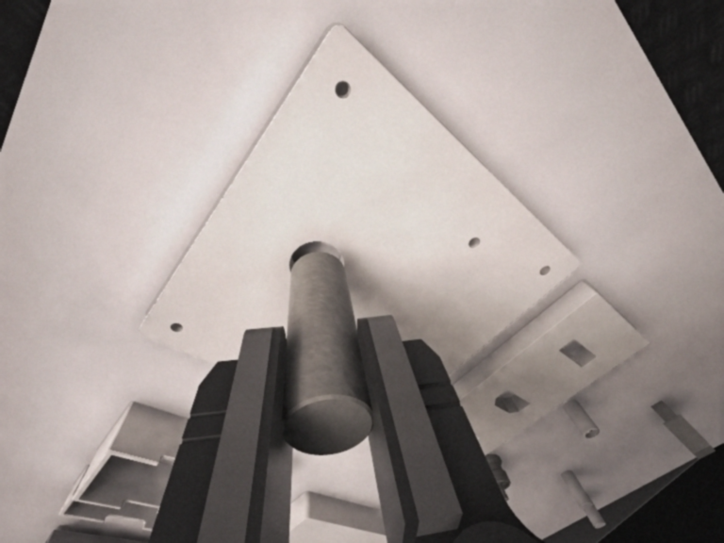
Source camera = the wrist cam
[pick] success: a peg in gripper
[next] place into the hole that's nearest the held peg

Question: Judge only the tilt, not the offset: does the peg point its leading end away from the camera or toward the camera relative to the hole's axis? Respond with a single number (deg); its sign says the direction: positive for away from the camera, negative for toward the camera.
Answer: 1.1
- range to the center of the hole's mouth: 11.0 cm
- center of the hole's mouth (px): (317, 265)
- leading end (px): (318, 275)
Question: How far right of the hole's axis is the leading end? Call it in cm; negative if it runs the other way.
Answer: 0.0
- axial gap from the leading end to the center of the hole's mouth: 1.0 cm
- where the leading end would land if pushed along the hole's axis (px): (317, 257)
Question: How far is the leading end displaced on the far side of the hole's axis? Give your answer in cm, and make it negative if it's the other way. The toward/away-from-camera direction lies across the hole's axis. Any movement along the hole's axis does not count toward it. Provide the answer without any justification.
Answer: -0.3
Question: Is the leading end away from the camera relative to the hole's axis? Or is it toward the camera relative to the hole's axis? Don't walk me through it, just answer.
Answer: toward
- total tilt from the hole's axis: 1.4 degrees
